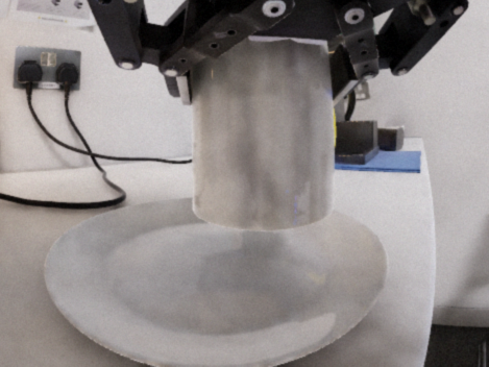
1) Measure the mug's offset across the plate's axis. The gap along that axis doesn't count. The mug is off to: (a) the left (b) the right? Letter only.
b
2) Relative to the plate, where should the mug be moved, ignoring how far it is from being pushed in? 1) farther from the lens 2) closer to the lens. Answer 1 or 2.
2
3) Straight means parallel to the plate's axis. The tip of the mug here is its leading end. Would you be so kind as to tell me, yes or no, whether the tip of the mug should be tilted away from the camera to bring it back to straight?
Yes
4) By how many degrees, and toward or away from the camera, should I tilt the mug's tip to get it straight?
3 degrees, away from the camera.
